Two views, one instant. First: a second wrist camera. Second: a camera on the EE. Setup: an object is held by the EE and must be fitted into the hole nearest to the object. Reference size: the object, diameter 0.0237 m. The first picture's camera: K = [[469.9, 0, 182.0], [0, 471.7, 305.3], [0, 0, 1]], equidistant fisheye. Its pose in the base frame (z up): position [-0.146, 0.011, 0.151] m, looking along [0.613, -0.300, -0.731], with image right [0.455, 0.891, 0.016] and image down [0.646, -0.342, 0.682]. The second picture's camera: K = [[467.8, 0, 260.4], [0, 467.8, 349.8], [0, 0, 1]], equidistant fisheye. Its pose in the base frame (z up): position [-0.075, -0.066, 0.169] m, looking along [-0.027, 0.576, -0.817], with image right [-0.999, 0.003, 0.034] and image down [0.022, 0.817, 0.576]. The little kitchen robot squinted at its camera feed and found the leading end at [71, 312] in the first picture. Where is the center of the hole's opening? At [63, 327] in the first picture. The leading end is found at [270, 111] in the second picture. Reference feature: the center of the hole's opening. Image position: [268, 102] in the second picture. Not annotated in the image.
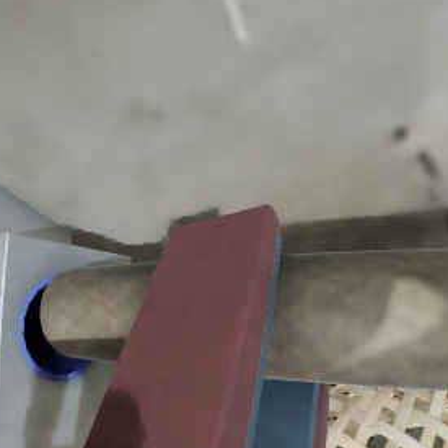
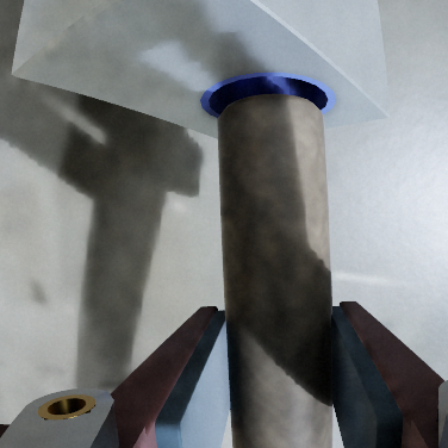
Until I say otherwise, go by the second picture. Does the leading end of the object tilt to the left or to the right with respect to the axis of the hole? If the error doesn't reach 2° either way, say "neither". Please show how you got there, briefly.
Leading end at [270, 111]
50 mm back along its center line: [279, 331]
If it were straight, that would be at [274, 331]
The difference has a component of 4.4 px to the right
At about 4.58 px/mm, that's 4.4 / 4.58 = 1.0 mm
Its tail end leans asin(1.0 / 50) = 1° that way, so its leading end points to the left
So: neither

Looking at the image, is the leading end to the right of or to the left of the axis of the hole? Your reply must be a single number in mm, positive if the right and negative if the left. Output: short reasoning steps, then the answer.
Leading end at [270, 111], hole at [268, 102]
Gap along the axis ≈ 0.4 mm
Pushed straight in, it lands at [270, 110]
Its miss has a component of 1.7 px to the right
Scale that way ≈ 4.53 px/mm
Offset = 1.7 / 4.53 = 0.4 mm
So: 0.4

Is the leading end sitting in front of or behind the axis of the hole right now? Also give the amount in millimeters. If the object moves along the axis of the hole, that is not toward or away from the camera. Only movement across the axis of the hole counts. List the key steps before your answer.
The second picture: leading end at [270, 111], hole at [268, 102]
The first picture: leading end at [71, 312], hole at [63, 327]
Let g be the gap along the axis, d the offset away from the second picture's camera, and s the offset to the right in the second picture
s ≈ 0.4 mm
In the second picture it looks 2.3 mm out along the axis: 0.91 g + 0.41 d = 2.3
In the first picture it looks -4.4 mm across the axis (down is positive): -0.86 d - 0.51 s = -4.4
Solving: g = 0.3 mm, d = 4.9 mm
So: 4.9 mm behind
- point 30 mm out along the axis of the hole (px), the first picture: [144, 336]
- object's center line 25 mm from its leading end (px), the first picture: [137, 314]
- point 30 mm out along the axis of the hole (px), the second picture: [271, 235]
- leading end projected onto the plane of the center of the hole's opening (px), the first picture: [70, 312]

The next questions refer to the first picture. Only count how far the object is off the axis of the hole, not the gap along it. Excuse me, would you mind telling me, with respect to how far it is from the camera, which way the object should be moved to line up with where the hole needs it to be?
Nearer the camera
